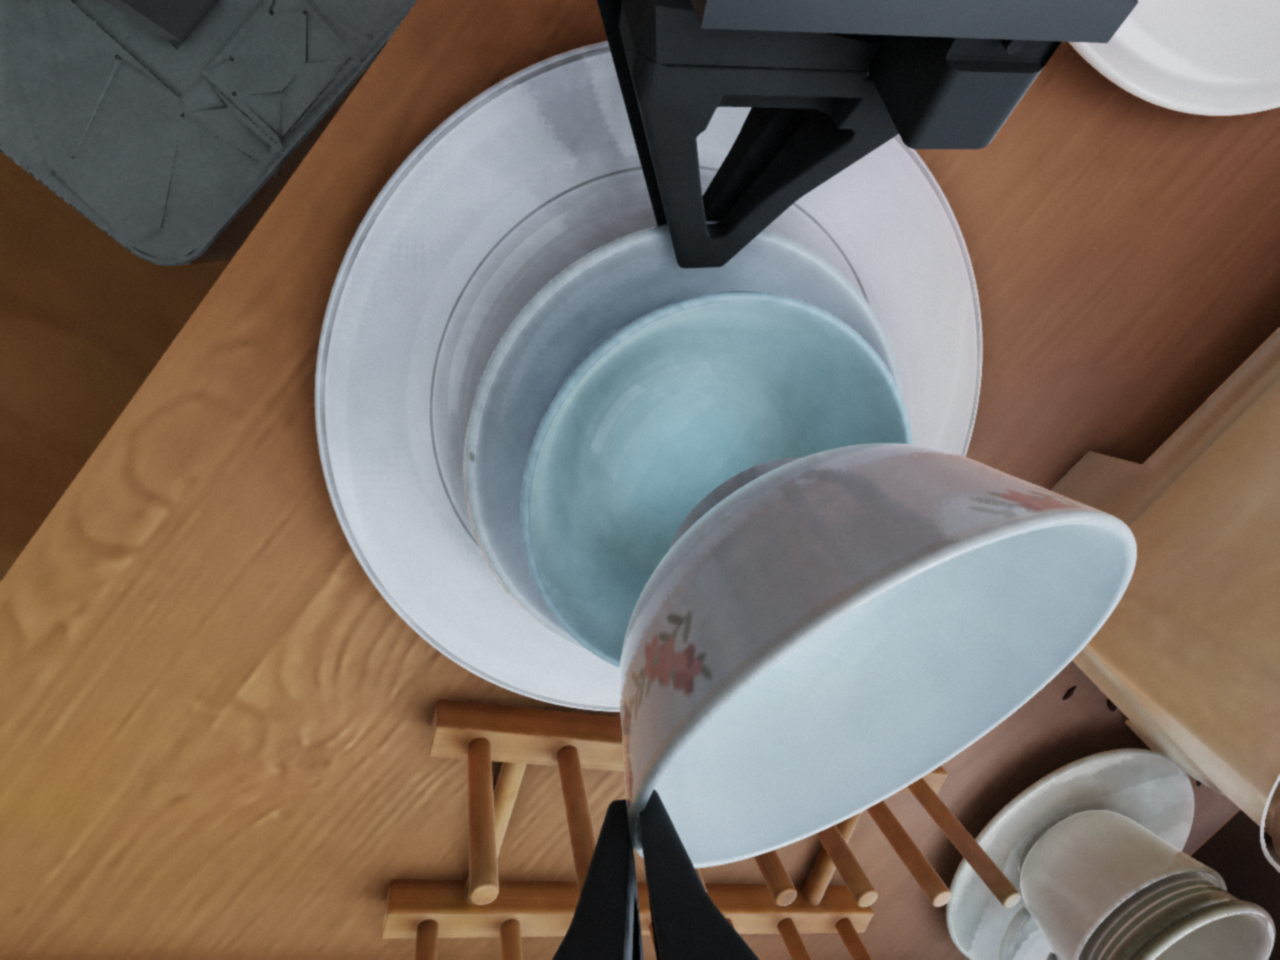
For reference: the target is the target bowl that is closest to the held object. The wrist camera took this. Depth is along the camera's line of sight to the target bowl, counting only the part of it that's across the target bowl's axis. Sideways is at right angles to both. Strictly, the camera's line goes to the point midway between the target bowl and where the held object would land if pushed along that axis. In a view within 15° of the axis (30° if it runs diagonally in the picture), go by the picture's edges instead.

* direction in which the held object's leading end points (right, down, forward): [-0.37, -0.63, 0.68]
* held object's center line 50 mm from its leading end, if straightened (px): x=853, y=636

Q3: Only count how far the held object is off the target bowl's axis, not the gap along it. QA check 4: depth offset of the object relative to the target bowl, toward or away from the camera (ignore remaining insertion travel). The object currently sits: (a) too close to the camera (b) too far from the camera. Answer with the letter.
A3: b

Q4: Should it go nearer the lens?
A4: Yes
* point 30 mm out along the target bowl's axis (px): x=774, y=550
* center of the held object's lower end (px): x=754, y=532

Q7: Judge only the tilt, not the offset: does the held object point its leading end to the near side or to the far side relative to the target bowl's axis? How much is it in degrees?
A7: near side, 22°

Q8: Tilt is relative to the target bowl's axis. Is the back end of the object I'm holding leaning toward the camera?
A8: No.
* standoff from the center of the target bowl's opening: 11.7 mm
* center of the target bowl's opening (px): x=729, y=504
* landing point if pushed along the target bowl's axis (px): x=738, y=515
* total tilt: 23°
